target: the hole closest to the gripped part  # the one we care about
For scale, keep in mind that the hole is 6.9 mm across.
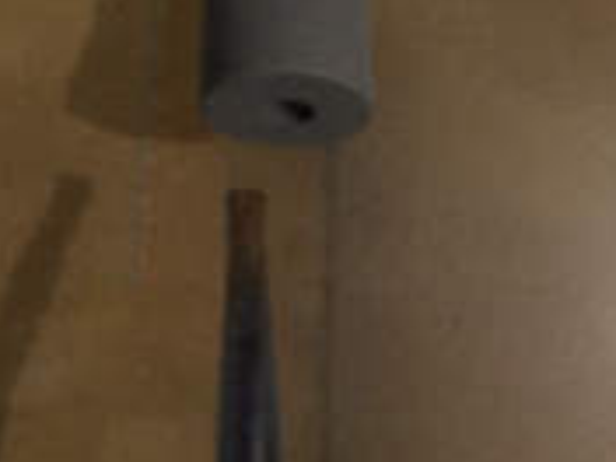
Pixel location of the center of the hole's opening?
[286, 112]
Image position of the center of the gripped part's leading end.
[246, 199]
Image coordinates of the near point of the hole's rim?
[286, 99]
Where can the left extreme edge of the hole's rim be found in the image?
[256, 112]
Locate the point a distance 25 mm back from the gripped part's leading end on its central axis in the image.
[244, 391]
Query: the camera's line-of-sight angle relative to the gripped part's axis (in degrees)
57°
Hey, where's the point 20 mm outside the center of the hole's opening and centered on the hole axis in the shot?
[287, 253]
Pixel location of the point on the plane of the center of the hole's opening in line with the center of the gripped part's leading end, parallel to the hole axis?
[246, 101]
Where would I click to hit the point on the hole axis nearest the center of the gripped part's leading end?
[286, 209]
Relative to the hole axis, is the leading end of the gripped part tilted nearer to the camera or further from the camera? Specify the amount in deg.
Further, 10°
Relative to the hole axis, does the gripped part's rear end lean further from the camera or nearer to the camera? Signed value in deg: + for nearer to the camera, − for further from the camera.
10
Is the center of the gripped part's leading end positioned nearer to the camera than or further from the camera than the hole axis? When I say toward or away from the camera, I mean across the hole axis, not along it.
Nearer
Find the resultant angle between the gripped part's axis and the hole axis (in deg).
10°
